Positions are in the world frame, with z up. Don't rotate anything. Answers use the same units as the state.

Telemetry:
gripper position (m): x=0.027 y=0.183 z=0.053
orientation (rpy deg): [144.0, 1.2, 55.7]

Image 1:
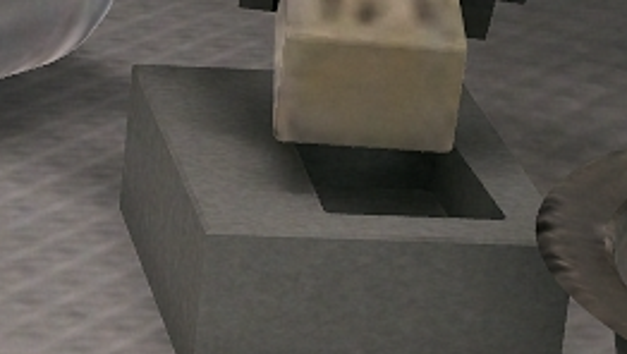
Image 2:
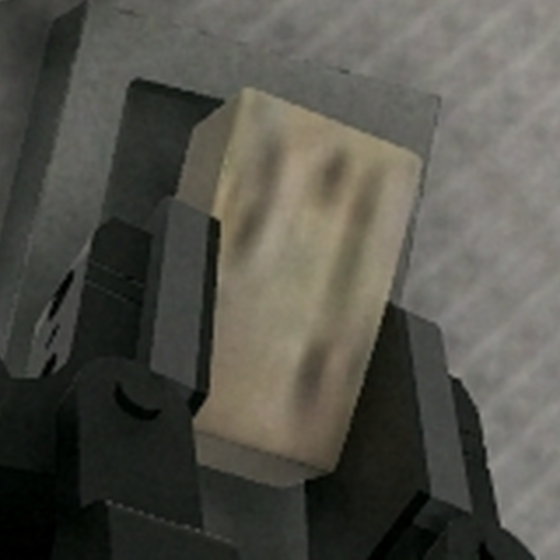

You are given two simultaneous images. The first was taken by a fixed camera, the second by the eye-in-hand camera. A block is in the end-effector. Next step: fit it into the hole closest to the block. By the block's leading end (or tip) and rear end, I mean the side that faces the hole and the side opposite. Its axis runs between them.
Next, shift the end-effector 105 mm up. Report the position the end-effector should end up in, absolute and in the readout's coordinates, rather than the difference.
x=0.027 y=0.183 z=0.158
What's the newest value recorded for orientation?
[144.0, 1.2, 55.7]
